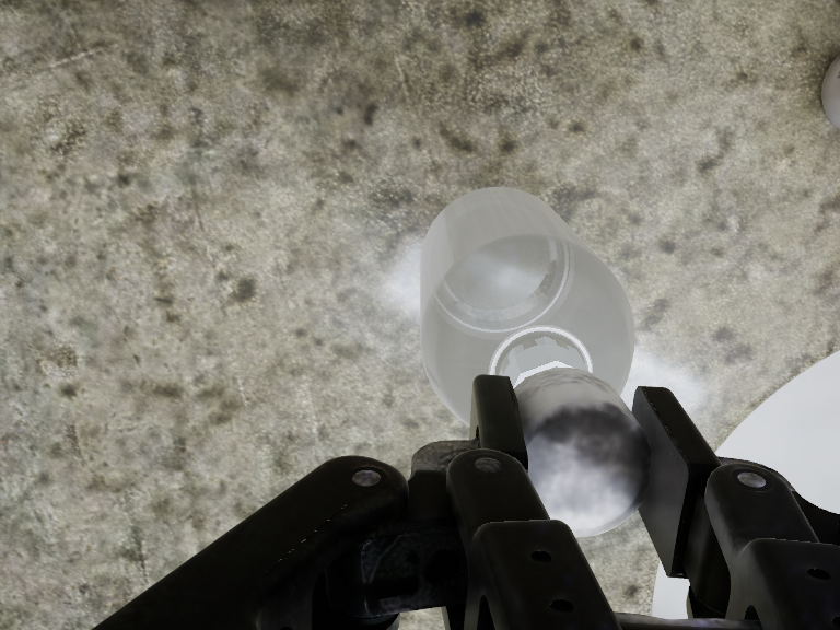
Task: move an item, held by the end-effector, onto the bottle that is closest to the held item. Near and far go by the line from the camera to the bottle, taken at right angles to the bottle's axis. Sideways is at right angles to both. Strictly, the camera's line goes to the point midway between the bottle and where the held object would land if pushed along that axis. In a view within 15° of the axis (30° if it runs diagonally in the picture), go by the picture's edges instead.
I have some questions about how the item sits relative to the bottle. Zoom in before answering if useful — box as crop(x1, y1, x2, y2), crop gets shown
crop(420, 290, 670, 540)
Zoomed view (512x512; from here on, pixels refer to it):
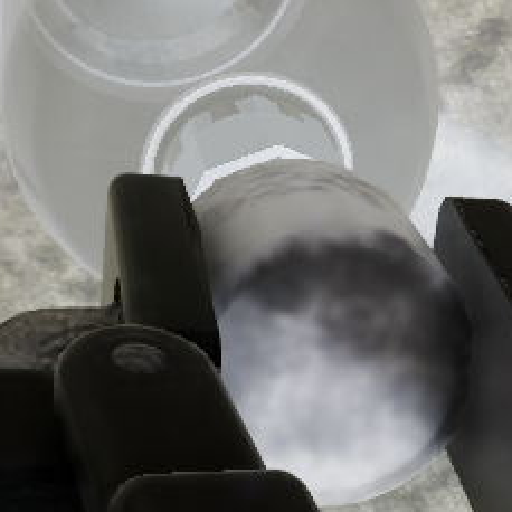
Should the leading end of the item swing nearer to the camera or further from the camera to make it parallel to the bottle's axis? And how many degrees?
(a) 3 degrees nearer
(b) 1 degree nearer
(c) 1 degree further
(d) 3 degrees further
a
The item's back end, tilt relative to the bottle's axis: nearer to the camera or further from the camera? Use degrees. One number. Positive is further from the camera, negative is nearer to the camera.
-3
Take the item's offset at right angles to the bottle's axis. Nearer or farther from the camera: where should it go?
farther
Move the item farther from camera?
Yes
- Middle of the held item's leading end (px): [291, 288]
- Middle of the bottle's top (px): [272, 239]
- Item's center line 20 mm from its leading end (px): [324, 366]
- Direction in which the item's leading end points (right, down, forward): [0.01, -0.22, 0.97]
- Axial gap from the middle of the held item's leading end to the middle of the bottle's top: 19.9 mm
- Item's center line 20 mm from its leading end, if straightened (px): [325, 376]
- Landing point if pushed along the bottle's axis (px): [263, 218]
